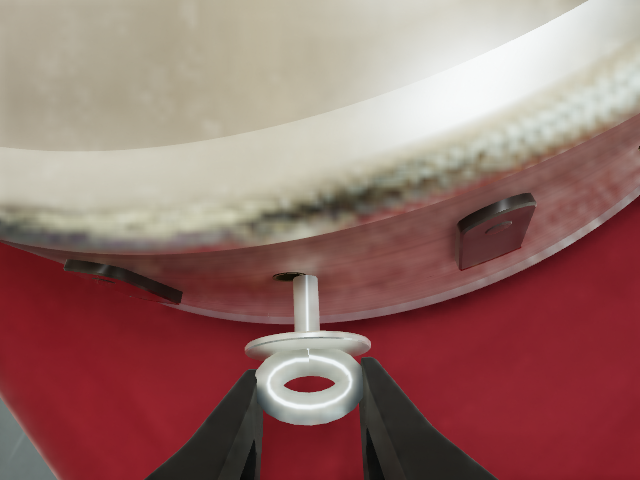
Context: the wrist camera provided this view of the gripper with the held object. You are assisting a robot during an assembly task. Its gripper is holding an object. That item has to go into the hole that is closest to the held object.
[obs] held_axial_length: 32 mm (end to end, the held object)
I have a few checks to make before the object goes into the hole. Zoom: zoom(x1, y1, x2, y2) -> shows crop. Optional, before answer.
zoom(210, 240, 390, 420)
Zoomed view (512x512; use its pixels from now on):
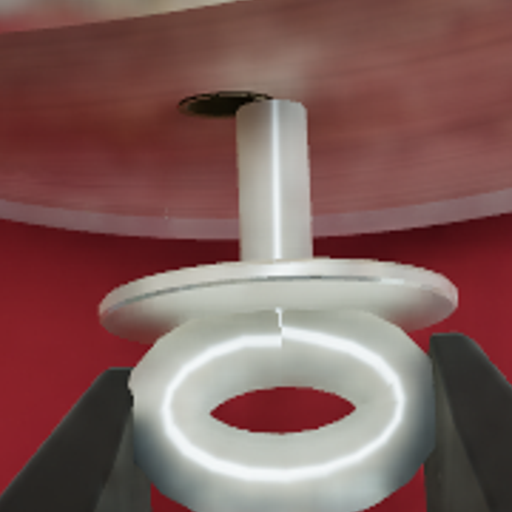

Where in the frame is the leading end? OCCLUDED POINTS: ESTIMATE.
(271, 110)

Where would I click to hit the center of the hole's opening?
(226, 107)

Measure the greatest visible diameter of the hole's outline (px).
77 px

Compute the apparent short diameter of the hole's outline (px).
19 px

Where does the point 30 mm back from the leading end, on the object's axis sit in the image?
(286, 504)

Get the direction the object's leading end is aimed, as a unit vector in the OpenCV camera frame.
[-0.05, -0.92, 0.40]

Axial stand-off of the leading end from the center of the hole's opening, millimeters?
1 mm

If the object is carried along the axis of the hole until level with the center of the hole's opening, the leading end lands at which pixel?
(270, 99)

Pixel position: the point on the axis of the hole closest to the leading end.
(226, 119)

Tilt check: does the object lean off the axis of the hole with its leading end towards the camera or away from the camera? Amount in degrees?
away, 5 degrees

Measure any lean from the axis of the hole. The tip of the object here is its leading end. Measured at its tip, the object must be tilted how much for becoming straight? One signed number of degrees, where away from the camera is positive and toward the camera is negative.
-5°

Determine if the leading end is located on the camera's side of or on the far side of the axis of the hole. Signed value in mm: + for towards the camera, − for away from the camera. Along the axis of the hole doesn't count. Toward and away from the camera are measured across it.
2

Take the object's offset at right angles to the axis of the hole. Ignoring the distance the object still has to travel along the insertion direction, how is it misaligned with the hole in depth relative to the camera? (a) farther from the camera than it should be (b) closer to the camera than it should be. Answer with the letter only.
b

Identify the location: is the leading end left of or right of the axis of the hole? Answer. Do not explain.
right

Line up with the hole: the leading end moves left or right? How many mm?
left, 4 mm
